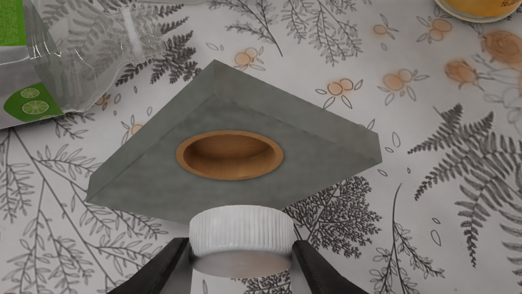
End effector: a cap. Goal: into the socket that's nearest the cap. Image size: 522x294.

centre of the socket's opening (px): x=229, y=157
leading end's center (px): x=241, y=224
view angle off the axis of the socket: 63 deg
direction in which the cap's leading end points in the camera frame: [-0.02, -0.87, 0.50]
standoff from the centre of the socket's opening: 28.4 mm
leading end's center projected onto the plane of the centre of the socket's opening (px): x=241, y=146
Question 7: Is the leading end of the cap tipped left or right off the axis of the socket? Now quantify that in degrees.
0 deg
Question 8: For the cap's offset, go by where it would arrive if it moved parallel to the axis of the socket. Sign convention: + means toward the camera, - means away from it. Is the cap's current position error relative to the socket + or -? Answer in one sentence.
The error is +.
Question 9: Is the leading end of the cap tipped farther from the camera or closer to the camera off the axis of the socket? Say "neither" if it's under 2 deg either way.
neither
